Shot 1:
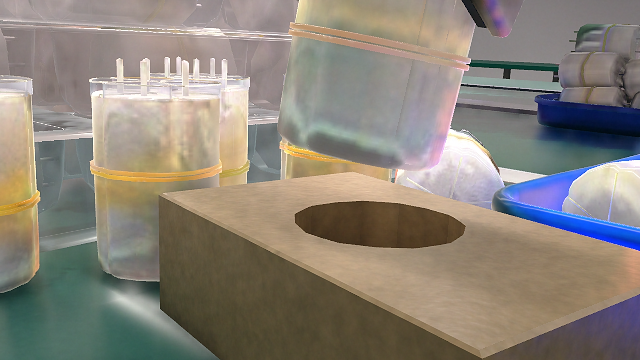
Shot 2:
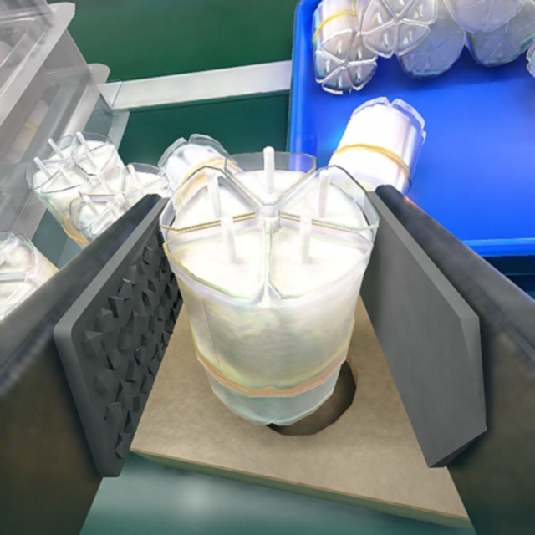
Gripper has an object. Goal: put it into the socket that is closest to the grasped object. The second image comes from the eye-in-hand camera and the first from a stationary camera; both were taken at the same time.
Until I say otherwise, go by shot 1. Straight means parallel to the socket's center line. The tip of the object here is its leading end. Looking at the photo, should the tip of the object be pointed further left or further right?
It should be pointed further right.
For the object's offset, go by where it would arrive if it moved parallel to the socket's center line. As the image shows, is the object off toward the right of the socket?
No
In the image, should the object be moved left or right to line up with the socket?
Right
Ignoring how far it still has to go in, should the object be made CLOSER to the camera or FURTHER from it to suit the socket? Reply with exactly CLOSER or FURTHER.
CLOSER
